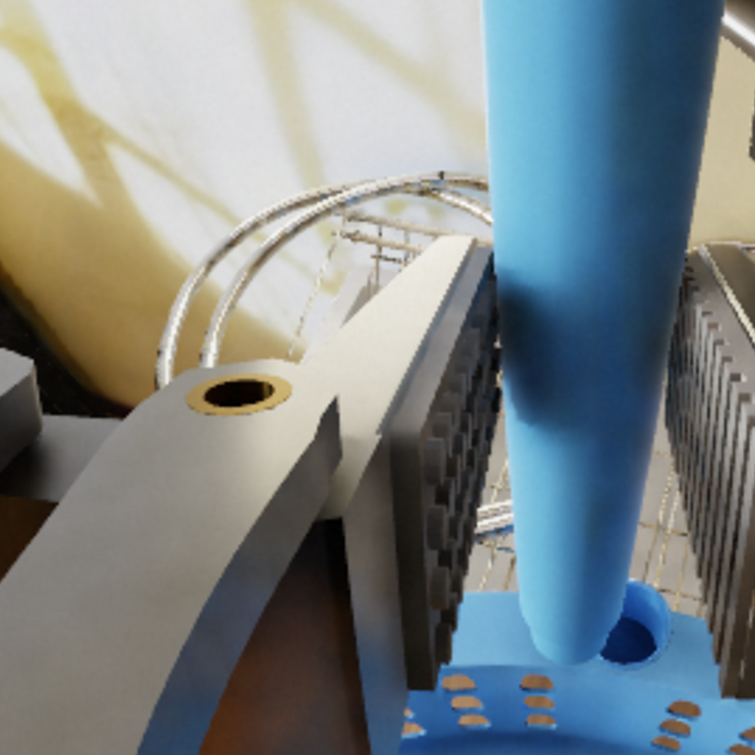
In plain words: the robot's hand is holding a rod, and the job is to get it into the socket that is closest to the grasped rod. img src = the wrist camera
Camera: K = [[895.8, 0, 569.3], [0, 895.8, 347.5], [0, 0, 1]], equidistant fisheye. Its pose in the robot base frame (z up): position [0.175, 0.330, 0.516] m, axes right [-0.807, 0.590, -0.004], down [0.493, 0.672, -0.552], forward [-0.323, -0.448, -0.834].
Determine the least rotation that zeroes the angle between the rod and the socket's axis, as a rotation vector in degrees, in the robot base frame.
[-3, 4, 0]

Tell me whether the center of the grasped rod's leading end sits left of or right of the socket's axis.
left

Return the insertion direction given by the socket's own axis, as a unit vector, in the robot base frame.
[0.00, 0.00, -1.00]

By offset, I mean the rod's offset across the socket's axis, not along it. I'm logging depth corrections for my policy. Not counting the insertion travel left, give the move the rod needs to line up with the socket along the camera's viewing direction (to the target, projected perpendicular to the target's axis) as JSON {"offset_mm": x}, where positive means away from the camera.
{"offset_mm": 4.7}

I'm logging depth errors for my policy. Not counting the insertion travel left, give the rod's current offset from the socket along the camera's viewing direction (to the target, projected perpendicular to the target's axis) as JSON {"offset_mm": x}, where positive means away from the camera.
{"offset_mm": -4.7}

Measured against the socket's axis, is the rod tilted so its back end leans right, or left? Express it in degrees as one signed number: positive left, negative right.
-1

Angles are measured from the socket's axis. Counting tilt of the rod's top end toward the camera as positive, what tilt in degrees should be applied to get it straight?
5°

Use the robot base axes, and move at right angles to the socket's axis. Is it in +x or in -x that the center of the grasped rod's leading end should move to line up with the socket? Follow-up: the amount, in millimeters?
-x, 12.3 mm

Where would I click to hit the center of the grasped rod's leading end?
(569, 630)

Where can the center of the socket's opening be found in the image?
(625, 624)

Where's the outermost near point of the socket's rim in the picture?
(621, 664)

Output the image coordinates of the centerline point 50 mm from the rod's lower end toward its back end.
(575, 529)

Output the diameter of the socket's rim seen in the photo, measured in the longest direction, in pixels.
84 px

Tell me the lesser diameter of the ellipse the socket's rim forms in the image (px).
79 px

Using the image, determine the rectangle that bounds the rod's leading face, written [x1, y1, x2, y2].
[531, 594, 608, 666]

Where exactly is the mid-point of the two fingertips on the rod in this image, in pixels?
(585, 341)

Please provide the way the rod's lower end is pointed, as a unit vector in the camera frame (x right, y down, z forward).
[-0.02, 0.62, 0.78]

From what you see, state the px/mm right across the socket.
4.3

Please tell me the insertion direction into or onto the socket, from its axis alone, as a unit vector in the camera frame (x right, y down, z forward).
[0.00, 0.55, 0.83]

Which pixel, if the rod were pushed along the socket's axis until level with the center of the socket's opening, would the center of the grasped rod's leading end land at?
(569, 638)

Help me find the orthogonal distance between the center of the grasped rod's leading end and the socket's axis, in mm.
13.2 mm
